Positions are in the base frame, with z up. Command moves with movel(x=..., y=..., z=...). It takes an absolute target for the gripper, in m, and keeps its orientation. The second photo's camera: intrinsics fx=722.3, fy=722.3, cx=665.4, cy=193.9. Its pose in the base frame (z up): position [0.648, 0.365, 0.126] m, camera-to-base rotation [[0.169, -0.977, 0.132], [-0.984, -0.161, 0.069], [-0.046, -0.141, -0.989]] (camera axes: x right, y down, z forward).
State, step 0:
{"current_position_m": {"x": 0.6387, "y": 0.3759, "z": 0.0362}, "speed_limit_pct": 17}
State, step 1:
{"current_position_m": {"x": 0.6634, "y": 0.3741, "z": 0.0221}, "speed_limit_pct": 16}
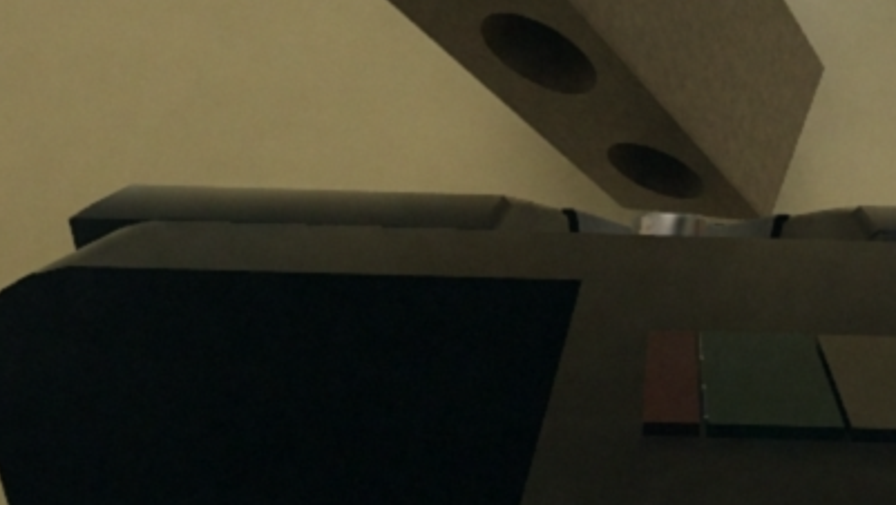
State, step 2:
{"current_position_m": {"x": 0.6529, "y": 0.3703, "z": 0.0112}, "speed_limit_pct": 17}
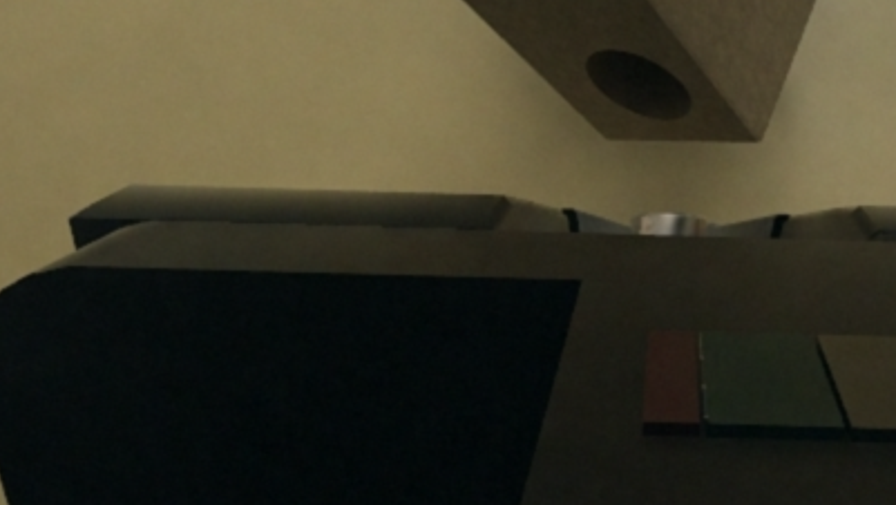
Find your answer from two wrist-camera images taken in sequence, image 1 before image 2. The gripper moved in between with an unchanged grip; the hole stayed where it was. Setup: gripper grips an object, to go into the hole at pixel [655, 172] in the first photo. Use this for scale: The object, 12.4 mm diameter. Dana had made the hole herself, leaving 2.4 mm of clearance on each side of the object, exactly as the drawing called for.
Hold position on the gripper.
movel(x=0.6529, y=0.3703, z=0.0112)
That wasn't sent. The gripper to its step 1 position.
movel(x=0.6634, y=0.3741, z=0.0221)
